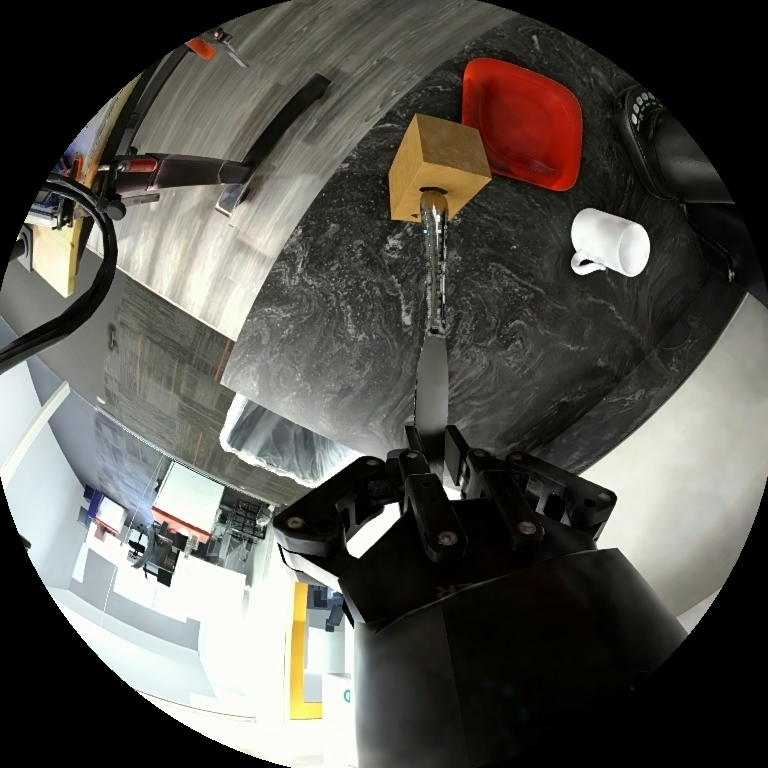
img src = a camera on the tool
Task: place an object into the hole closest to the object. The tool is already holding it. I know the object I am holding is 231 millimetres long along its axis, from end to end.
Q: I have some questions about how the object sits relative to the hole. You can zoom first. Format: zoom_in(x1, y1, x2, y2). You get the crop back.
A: zoom_in(380, 160, 490, 270)
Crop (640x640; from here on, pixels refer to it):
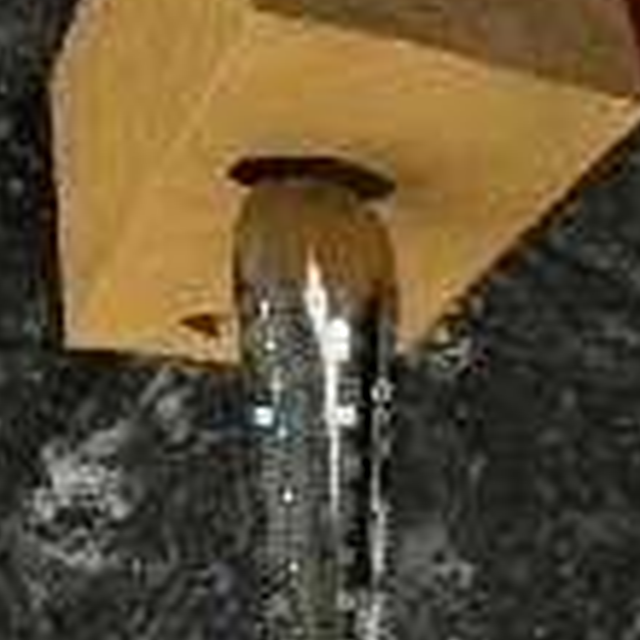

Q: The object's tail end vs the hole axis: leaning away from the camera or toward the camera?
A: toward

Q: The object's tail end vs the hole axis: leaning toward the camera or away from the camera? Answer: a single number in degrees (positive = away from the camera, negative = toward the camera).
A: -8.8

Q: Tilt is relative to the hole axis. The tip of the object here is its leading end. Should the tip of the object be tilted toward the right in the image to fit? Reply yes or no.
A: no

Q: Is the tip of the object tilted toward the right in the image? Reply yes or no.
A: yes
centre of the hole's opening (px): (312,179)
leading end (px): (312,184)
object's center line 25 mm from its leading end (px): (318,321)
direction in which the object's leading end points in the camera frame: [0.05, -1.00, 0.05]
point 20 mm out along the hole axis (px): (327,299)
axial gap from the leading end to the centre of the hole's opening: 0.8 mm
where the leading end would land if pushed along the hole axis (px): (311,179)
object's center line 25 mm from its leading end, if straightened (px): (331,336)
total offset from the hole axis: 0.1 mm
